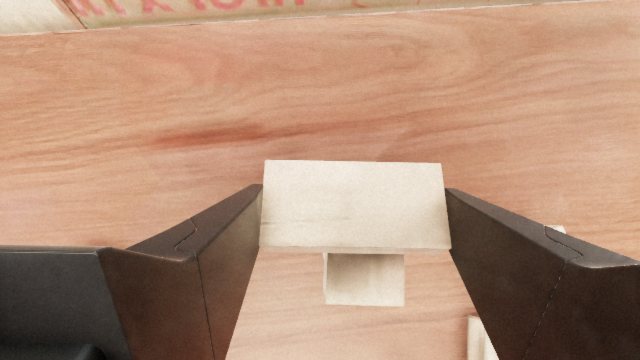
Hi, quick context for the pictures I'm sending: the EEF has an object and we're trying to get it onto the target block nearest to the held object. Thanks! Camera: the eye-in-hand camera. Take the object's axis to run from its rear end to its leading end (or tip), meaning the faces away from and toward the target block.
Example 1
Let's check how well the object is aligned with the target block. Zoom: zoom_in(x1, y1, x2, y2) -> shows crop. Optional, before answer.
zoom_in(270, 70, 530, 330)
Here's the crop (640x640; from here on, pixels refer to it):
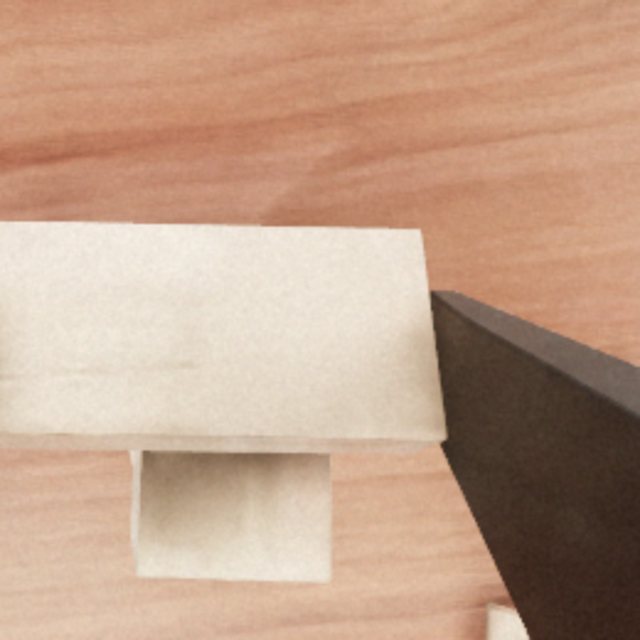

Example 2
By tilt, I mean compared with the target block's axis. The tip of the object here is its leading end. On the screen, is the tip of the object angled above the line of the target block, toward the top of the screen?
No

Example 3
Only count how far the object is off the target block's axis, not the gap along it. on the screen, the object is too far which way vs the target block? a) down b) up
b

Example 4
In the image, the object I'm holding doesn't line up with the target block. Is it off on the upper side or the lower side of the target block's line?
upper

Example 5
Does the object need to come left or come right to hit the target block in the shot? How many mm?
Right, 6.3 mm

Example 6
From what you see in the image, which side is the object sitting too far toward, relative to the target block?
The left

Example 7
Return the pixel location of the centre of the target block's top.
(235,482)

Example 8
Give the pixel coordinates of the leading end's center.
(197,352)

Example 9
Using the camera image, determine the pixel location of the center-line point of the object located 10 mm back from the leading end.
(205,334)

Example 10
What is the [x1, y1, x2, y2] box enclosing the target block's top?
[135, 382, 334, 584]

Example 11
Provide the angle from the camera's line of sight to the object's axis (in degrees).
16 degrees

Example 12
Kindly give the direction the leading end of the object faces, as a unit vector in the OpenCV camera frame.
[-0.02, 0.34, 0.94]

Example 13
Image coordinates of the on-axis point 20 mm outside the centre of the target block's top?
(260,504)

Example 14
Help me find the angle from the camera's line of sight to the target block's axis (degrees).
12 degrees

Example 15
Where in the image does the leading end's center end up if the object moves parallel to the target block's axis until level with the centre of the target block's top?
(193,353)

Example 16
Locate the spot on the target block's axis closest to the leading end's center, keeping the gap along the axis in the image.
(241,488)
